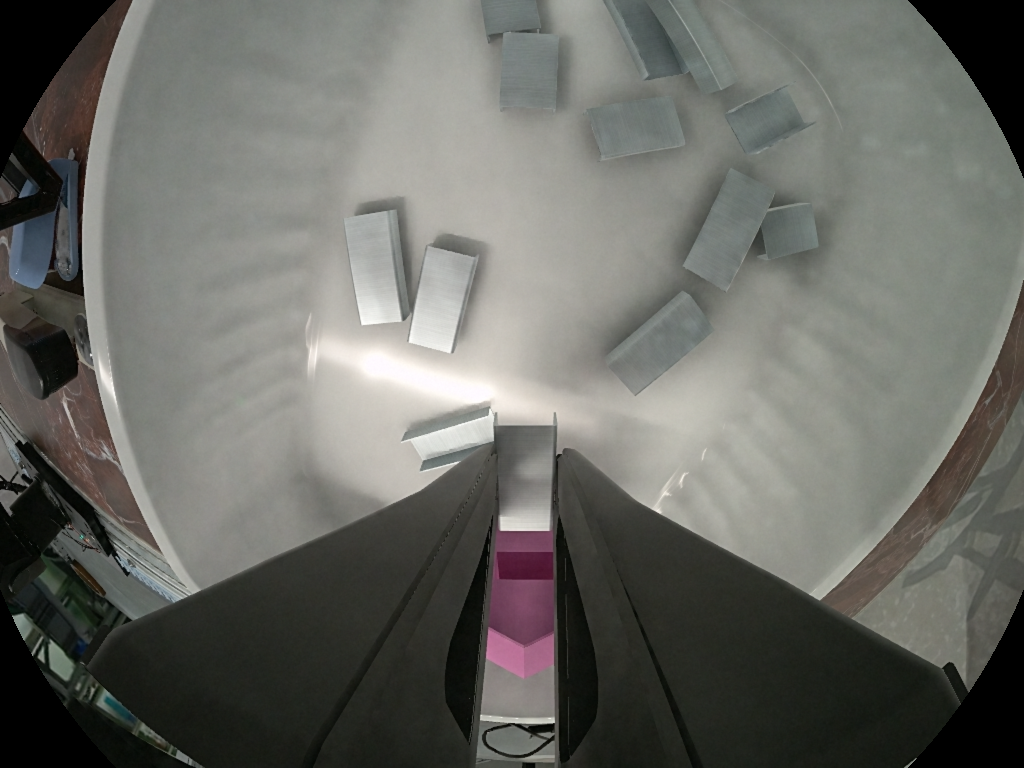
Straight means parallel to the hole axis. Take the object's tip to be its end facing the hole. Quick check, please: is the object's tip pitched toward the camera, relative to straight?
Yes
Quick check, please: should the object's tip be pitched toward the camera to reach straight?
No
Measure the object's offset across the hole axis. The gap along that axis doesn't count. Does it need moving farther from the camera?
No.
